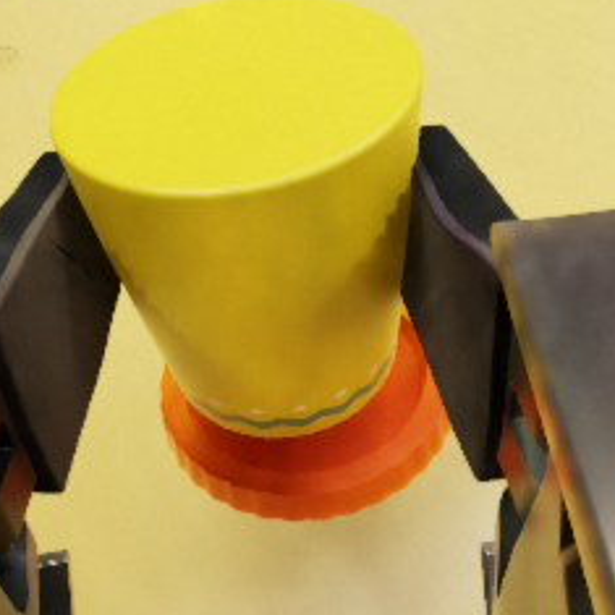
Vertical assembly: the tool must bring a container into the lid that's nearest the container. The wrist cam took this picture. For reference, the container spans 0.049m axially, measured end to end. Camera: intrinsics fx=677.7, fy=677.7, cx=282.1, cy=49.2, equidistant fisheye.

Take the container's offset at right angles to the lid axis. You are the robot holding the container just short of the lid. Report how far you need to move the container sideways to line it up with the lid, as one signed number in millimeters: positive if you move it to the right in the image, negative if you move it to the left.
+2 mm

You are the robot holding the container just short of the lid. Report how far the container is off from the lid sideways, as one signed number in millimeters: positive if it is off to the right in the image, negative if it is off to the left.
-2 mm

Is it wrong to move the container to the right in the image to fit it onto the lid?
No

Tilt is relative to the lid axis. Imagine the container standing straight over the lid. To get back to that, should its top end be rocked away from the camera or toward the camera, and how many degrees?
Away from the camera, 3.6 degrees.
